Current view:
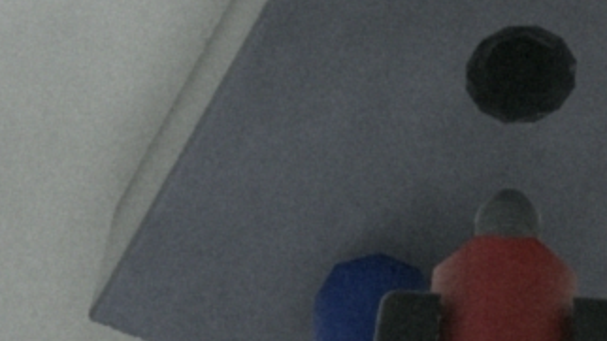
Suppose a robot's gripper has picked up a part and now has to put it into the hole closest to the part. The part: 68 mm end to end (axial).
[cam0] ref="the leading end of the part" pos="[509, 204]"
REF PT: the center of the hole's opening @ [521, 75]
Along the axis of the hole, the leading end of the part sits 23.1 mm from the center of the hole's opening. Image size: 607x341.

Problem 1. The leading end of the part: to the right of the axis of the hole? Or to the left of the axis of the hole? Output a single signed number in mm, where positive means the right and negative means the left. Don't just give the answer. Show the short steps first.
Leading end at [509, 204], hole at [521, 75]
Gap along the axis ≈ 23.1 mm
Pushed straight in, it lands at [493, 112]
Its miss has a component of 34.7 px to the left
Scale that way ≈ 7.31 px/mm
Offset = 34.7 / 7.31 = 4.7 mm
Answer: -4.7
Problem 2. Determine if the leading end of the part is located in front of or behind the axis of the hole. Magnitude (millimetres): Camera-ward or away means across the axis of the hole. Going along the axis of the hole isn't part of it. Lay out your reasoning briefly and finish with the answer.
Leading end at [509, 204], hole at [521, 75]
Gap along the axis ≈ 23.1 mm
Pushed straight in, it lands at [493, 112]
Its miss has a component of 31.0 px away from the viewer
Scale that way ≈ 6.36 px/mm
Offset = 31.0 / 6.36 = 4.9 mm
Answer: 4.9 mm behind
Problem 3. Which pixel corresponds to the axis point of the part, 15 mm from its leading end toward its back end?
[505, 277]
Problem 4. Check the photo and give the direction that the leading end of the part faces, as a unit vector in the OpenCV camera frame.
[0.02, -0.47, 0.88]
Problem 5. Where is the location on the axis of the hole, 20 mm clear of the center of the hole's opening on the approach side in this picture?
[537, 150]
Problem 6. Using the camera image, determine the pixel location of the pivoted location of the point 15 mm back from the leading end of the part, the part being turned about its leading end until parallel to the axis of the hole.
[522, 275]
